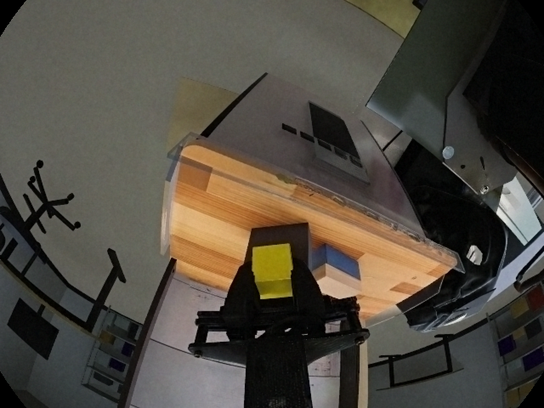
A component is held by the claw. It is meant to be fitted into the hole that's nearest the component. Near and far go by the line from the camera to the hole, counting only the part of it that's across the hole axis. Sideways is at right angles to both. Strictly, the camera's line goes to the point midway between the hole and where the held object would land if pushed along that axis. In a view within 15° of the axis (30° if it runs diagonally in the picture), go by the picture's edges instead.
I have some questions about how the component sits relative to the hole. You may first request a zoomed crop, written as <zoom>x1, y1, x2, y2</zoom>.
<zoom>220, 230, 340, 350</zoom>
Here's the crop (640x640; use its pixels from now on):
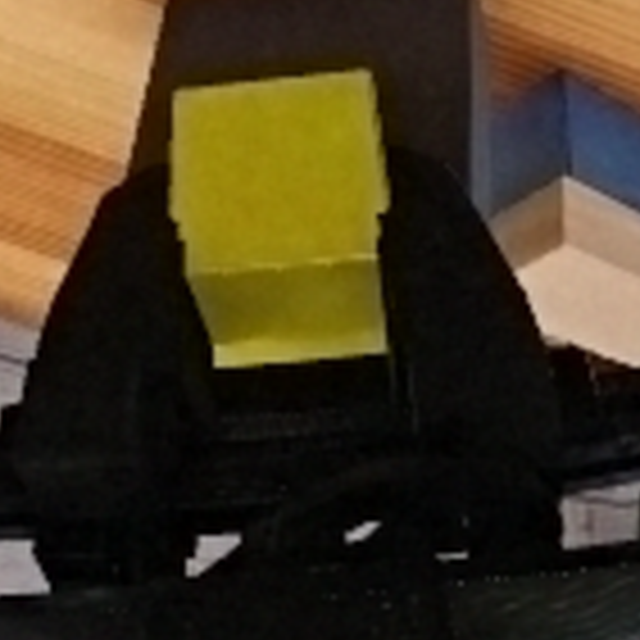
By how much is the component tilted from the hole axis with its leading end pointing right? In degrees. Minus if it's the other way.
-7
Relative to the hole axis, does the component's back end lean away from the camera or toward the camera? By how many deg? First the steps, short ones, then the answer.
If it were straight, the component would be seen about 33° from end-on
It's seen about 29° from end-on
Its back end leans 33 - 29 = 4° toward the camera, so its leading end points away from the camera
=> toward, 4°
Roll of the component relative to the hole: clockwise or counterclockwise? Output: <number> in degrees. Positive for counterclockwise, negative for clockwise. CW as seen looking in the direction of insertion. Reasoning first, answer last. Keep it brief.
Across its leading end, its midline runs from (207, 280) to (394, 262)
Matched to the hole, that would run from (208, 268) to (394, 274)
So it's rolled about 8° counterclockwise
=> 8
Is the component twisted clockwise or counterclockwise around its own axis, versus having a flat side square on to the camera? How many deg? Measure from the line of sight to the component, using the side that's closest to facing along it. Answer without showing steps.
clockwise, 8°
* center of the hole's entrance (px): (259, 321)
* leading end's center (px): (300, 272)
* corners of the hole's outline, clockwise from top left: (186, 240), (358, 233), (343, 411), (155, 410)
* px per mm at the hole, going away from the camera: 5.5
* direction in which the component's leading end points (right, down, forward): [0.12, 0.74, 0.66]
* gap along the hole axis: 6.0 mm
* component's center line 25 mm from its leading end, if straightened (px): (254, 181)
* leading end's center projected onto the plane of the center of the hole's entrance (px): (310, 291)
